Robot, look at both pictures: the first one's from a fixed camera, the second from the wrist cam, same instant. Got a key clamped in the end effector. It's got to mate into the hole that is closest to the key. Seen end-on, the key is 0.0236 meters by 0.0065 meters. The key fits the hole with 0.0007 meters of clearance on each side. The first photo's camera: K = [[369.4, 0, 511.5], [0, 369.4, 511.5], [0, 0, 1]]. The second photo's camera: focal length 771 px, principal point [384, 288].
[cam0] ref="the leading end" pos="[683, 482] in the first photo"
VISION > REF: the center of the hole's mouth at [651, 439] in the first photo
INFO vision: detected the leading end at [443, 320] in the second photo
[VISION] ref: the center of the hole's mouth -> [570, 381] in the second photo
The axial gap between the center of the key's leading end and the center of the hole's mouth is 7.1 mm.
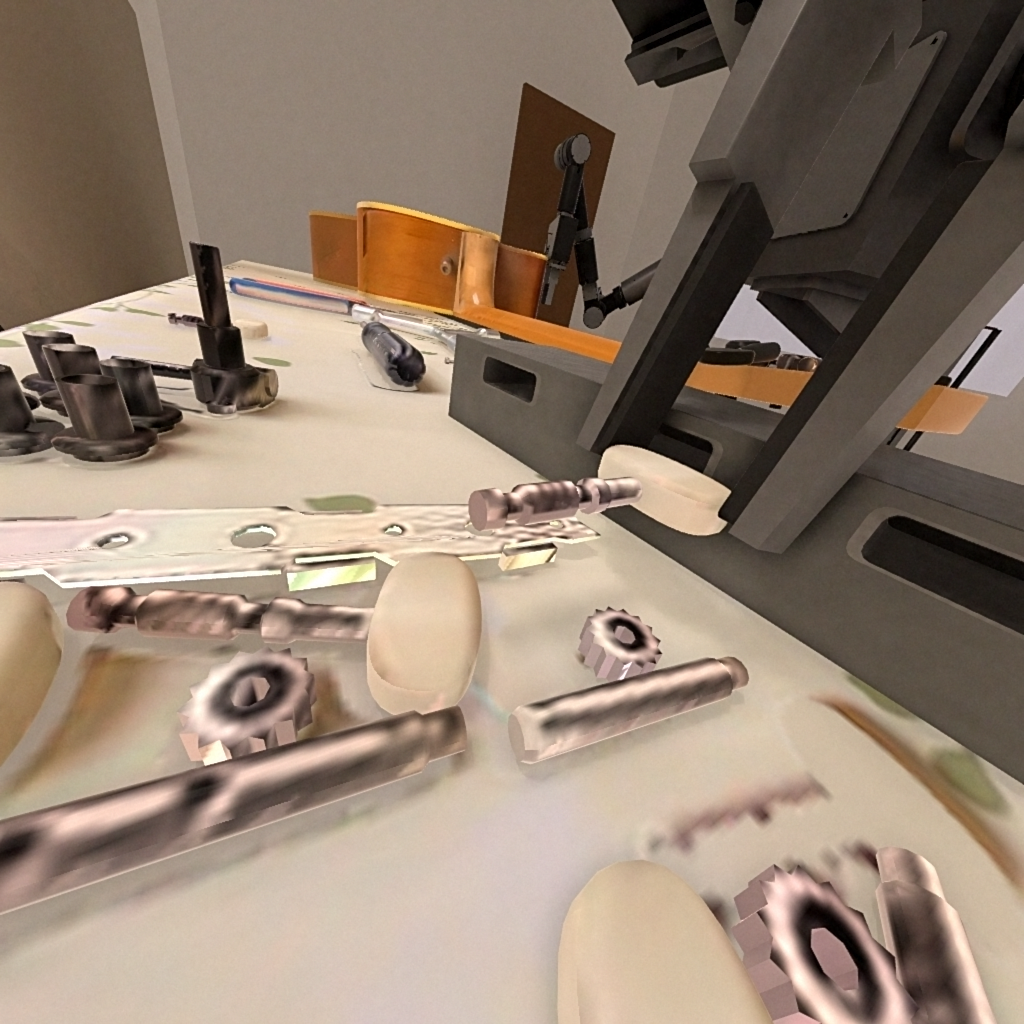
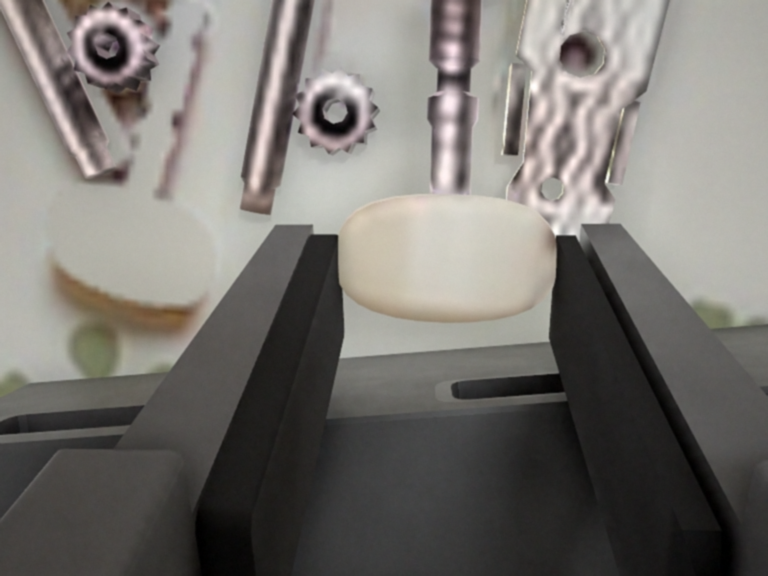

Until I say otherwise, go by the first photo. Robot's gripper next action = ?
Swing the key's rear end 3 deg down in the image and 5 deg closer to the camera, pivoting on its leading end. Shift the key 9.1 mm up in the image and 9.2 mm farther from the camera. Then slide it straight in.

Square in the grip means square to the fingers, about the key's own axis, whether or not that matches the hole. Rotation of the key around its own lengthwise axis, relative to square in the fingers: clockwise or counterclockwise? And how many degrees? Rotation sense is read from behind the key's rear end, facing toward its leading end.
2 deg counterclockwise
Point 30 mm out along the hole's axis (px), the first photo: [549, 450]
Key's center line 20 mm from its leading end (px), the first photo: [605, 492]
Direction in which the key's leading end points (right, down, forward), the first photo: [0.84, -0.13, 0.53]
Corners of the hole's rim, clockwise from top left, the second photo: [450, 381], [678, 363], [705, 381], [452, 400]
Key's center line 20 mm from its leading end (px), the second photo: [449, 132]
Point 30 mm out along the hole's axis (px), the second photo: [551, 90]
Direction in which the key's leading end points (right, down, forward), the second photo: [-0.02, 0.99, 0.12]
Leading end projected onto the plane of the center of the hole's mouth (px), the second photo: [449, 384]
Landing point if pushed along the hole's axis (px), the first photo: [701, 477]

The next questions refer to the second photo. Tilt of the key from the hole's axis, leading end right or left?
Left

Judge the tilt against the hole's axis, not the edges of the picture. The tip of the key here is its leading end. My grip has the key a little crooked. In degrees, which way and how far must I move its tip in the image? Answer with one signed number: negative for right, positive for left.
-6°
